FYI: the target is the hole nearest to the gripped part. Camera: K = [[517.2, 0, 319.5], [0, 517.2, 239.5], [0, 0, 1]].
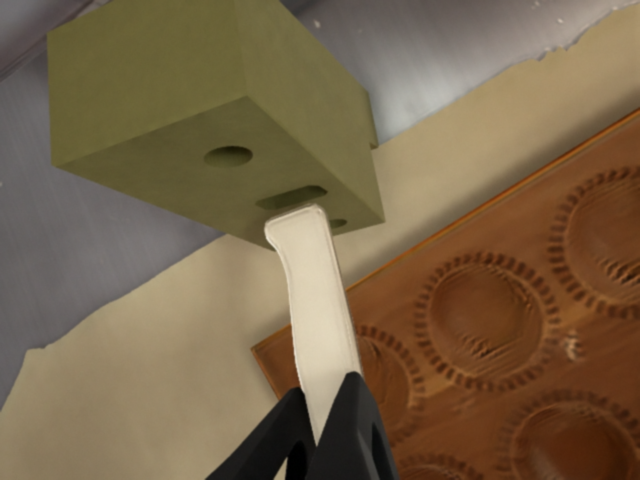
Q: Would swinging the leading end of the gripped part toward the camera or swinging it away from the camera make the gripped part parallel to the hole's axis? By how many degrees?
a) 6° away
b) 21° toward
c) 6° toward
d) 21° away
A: c

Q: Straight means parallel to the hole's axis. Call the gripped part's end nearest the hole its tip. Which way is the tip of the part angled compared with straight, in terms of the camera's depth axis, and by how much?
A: Away from the camera, 6°

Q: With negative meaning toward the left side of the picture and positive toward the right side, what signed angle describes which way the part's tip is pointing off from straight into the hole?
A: -2°

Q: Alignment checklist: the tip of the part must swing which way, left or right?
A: right

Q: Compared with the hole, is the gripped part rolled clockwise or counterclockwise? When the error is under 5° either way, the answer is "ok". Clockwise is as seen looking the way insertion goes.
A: ok

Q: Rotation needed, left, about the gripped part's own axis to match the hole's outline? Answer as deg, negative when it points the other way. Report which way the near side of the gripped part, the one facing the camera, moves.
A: -1

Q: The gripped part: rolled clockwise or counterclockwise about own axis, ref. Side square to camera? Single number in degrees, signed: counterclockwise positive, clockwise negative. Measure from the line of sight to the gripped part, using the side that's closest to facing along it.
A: 21

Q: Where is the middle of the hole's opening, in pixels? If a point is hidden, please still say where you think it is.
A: (291,198)

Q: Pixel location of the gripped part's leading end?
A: (294,213)

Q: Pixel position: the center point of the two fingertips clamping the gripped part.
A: (332,394)

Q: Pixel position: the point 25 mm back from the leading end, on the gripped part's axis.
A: (308,282)

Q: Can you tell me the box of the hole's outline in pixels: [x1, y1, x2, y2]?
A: [254, 185, 328, 209]

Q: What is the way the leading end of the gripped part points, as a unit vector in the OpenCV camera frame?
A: [-0.20, -0.91, 0.36]

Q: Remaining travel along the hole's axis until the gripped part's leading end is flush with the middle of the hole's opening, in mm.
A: 5.5 mm

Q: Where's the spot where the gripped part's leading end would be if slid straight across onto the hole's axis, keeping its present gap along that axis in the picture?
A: (293,213)

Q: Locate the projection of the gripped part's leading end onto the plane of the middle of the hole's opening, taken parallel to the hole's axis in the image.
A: (291,197)

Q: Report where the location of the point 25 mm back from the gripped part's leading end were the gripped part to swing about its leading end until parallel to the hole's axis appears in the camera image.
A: (306,285)
